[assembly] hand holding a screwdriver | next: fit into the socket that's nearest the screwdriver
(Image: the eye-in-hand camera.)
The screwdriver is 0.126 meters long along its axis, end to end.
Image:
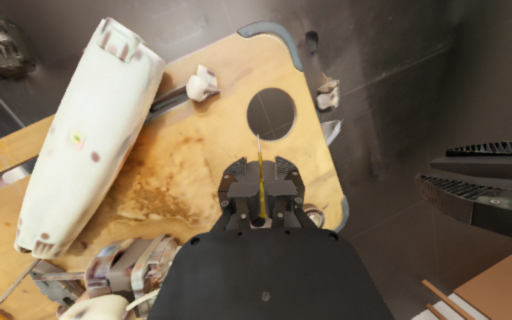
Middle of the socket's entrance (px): x=257, y=220
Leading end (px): x=263, y=213
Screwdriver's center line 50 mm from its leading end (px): x=262, y=187
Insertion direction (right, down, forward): [0.08, 0.85, 0.52]
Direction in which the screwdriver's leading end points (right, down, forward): [0.07, 0.91, 0.41]
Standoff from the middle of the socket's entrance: 2 mm
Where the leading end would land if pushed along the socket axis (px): x=263, y=214
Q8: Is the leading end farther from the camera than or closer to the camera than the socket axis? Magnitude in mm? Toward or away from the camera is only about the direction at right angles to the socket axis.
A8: Farther, 10 mm
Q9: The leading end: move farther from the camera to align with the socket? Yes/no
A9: No
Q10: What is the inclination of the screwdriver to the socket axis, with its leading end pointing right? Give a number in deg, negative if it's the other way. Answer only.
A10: -1
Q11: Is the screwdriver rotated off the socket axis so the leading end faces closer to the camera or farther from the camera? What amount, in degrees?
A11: Closer, 7°
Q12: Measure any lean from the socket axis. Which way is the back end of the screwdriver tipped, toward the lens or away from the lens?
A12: Away from the lens
